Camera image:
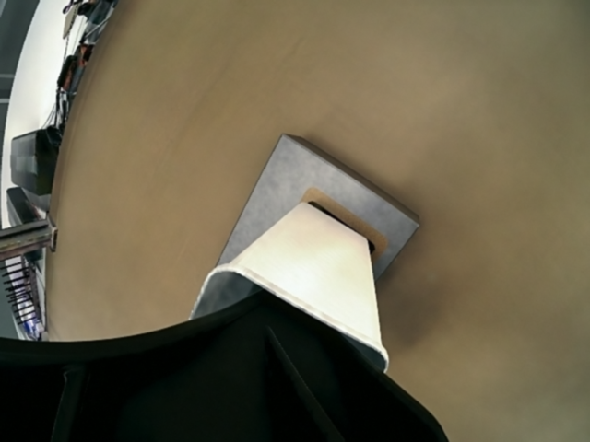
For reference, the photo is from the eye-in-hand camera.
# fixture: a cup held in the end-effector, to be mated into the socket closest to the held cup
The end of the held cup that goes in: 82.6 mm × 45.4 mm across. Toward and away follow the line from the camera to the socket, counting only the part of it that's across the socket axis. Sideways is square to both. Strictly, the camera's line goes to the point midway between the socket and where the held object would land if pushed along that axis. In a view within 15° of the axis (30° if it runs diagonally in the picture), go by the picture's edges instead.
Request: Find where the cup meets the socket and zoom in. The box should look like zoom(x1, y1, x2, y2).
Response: zoom(170, 150, 450, 430)
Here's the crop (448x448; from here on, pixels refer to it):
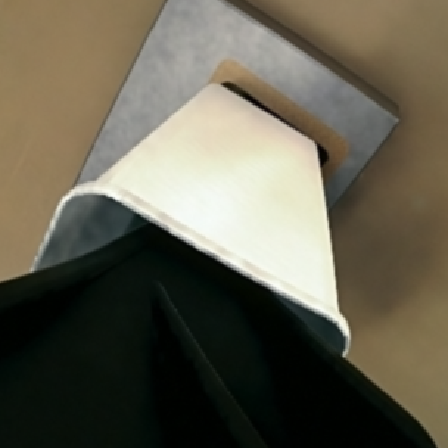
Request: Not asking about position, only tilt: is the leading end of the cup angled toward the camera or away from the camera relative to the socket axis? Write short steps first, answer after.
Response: Leading end at [210, 199]
30 mm back along its center line: [191, 241]
If it were straight, that would be at [174, 231]
The difference has a component of 4.0 px toward the camera
At about 2.48 px/mm, that's 4.0 / 2.48 = 1.6 mm
Its back end leans asin(1.6 / 30) = 3° that way, so its leading end points away from the camera
Answer: Away
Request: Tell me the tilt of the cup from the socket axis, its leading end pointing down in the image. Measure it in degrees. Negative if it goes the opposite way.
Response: -12
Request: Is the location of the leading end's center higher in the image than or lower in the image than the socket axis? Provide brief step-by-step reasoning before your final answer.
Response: Leading end at [210, 199], socket at [218, 201]
Gap along the axis ≈ 7.6 mm
Pushed straight in, it lands at [217, 192]
Its miss has a component of 7.6 px up in the image
Scale that way ≈ 2.54 px/mm
Offset = 7.6 / 2.54 = 3.0 mm
Answer: Higher
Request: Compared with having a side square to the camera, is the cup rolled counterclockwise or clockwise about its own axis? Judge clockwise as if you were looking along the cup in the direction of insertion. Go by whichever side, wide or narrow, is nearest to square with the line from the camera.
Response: Clockwise
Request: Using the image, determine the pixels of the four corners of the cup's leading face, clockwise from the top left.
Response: [211, 78], [320, 143], [208, 293], [119, 241]
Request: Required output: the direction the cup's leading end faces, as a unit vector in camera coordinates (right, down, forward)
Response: [0.22, -0.29, 0.93]
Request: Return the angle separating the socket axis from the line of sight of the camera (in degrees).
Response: 31°
